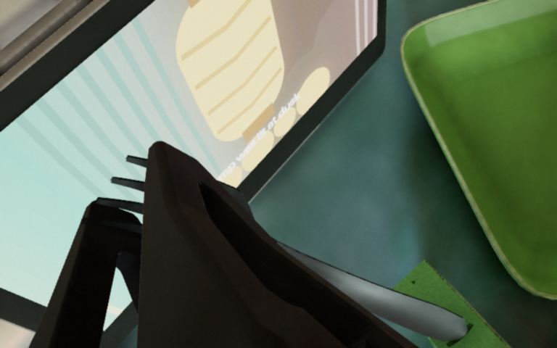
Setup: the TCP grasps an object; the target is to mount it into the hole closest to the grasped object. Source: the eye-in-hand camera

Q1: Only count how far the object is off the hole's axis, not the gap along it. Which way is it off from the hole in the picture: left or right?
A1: Right
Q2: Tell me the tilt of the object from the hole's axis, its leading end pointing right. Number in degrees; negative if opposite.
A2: 9
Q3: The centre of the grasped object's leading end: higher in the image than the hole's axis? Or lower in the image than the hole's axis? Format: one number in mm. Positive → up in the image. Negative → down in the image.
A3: -4.3
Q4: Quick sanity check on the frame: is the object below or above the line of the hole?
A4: Below
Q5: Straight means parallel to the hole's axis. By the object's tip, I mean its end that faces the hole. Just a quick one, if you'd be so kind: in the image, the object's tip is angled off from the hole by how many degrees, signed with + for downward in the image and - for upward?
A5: -2°
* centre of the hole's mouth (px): x=460, y=335
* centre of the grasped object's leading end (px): x=463, y=334
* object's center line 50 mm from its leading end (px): x=401, y=307
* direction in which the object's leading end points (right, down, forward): [0.70, 0.40, 0.59]
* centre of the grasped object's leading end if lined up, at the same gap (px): x=450, y=327
